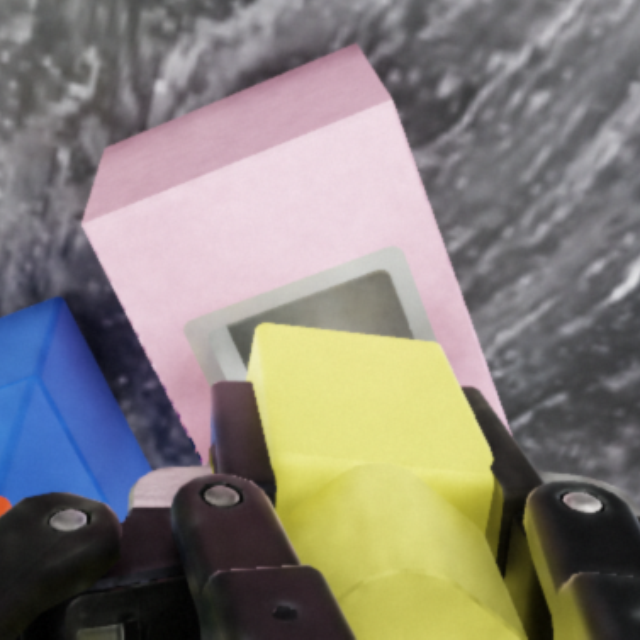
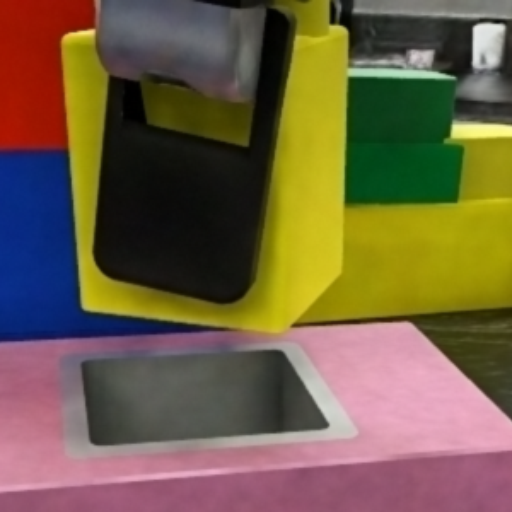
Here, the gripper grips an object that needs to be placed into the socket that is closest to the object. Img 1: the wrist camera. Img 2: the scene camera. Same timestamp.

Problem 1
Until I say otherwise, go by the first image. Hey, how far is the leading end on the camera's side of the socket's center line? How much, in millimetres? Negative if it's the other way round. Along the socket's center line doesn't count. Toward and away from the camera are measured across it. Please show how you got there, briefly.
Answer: The first image: leading end at (332, 411), socket at (327, 377)
The second image: leading end at (218, 289), socket at (197, 392)
Let g be the gap along the axis, d the offset away from the first image's camera, and s the offset to the right in the first image
s ≈ -0.3 mm
In the first image it looks 5.8 mm out along the axis: 0.52 g + 0.86 d = 5.8
In the second image it looks 15.8 mm out along the axis: 0.93 g + 0.01 d - 0.38 s = 15.8
Solving: g = 16.9 mm, d = -3.5 mm
So: 3.5
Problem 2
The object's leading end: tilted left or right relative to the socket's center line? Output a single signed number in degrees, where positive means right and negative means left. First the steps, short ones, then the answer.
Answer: Leading end at (332, 411)
50 mm back along its center line: (386, 625)
If it were straight, that would be at (375, 622)
The difference has a component of 10.2 px right
At about 7.89 px/mm, that's 10.2 / 7.89 = 1.3 mm
Its tail end leans asin(1.3 / 50) = 1° that way, so its leading end points left
So: -1
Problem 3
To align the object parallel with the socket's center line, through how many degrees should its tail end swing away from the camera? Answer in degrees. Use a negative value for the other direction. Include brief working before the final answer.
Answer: Leading end at (332, 411)
50 mm back along its center line: (386, 625)
If it were straight, that would be at (375, 622)
The difference has a component of 4.7 px farther from the camera
At about 5.96 px/mm, that's 4.7 / 5.96 = 0.8 mm
Its tail end leans asin(0.8 / 50) = 1° that way, so its leading end points closer to the camera
So: -1
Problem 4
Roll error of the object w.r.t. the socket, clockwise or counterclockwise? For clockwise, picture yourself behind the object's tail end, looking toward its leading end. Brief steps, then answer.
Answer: Across its leading end, its midline runs from (241, 401) to (422, 421)
Matched to the socket, that would run from (247, 441) to (420, 380)
So it's rolled about 31° clockwise
So: Clockwise
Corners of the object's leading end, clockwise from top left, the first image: (256, 321), (443, 342), (401, 494), (228, 475)
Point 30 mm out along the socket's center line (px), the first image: (346, 471)
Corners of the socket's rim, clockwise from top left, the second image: (80, 360), (282, 349), (332, 429), (90, 446)
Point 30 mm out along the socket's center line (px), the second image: (194, 206)
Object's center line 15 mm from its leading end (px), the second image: (216, 193)
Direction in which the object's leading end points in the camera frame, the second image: [-0.01, 0.91, 0.42]
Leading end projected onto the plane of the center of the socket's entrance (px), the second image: (219, 391)
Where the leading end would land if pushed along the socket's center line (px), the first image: (322, 362)
